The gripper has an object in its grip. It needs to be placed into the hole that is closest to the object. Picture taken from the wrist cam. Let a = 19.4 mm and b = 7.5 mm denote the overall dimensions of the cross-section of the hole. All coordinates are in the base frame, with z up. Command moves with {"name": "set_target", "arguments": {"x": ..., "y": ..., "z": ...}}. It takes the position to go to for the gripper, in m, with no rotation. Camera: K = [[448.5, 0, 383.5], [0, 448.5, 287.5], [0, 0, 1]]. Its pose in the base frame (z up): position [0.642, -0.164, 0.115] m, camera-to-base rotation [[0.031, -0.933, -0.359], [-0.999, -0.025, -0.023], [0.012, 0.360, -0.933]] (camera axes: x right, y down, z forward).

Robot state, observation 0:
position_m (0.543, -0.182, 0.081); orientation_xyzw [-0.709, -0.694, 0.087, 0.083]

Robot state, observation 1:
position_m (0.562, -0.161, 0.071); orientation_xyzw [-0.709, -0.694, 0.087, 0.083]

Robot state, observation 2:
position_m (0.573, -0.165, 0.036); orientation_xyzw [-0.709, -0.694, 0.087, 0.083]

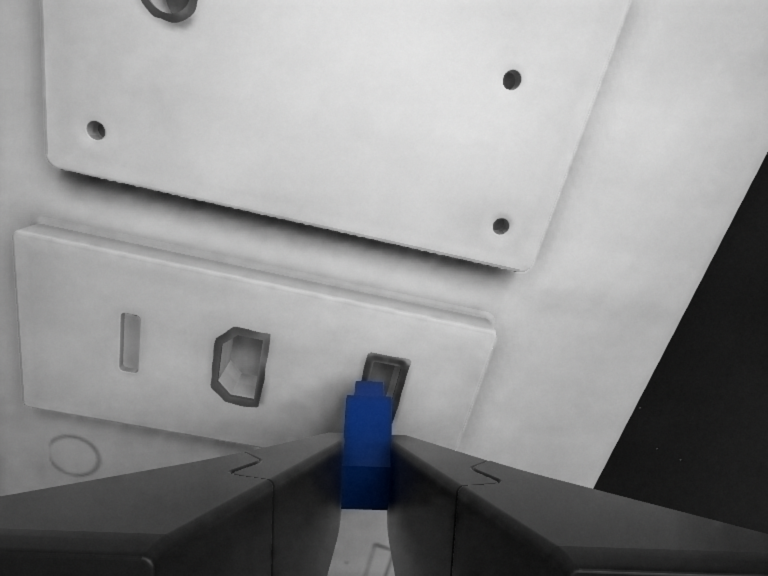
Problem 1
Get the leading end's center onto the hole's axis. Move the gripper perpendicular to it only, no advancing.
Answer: {"name": "set_target", "arguments": {"x": 0.573, "y": -0.168, "z": 0.036}}

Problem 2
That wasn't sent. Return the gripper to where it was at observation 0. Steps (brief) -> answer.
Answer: Now at (0.573, -0.165, 0.036)
Move by (-0.030, -0.017, 0.045)
x: 0.573 - 0.030 = 0.543
y: -0.165 - 0.017 = -0.182
z: 0.036 + 0.045 = 0.081
=> {"name": "set_target", "arguments": {"x": 0.543, "y": -0.182, "z": 0.081}}
